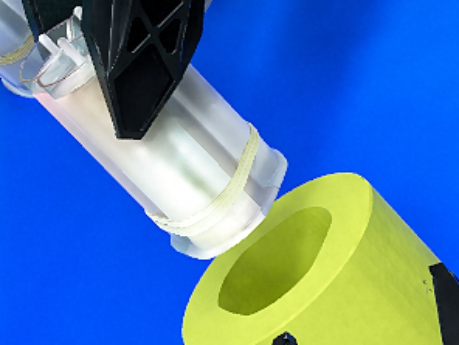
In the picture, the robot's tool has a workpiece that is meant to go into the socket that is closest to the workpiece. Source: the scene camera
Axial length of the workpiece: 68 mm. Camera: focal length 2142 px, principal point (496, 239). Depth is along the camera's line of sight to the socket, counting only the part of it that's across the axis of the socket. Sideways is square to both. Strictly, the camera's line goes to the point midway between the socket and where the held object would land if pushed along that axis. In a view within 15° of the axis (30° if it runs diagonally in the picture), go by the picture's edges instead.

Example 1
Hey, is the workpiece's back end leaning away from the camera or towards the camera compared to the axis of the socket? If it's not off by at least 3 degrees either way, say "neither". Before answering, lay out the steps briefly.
Leading end at (231, 206)
50 mm back along its center line: (107, 78)
If it were straight, that would be at (104, 74)
The difference has a component of 4.1 px towards the camera
At about 1.2 px/mm, that's 4.1 / 1.2 = 3.4 mm
Its back end leans asin(3.4 / 50) = 4° that way, so its leading end points away from the camera
=> towards
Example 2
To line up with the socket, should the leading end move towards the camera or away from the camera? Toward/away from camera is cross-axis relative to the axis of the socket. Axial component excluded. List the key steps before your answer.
Leading end at (231, 206), socket at (274, 261)
Gap along the axis ≈ 17.7 mm
Pushed straight in, it lands at (273, 250)
Its miss has a component of 8.9 px away from the camera
Scale that way ≈ 1.52 px/mm
Offset = 8.9 / 1.52 = 5.9 mm
=> towards
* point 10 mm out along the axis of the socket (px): (250, 236)
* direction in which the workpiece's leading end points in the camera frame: [0.56, 0.64, 0.52]
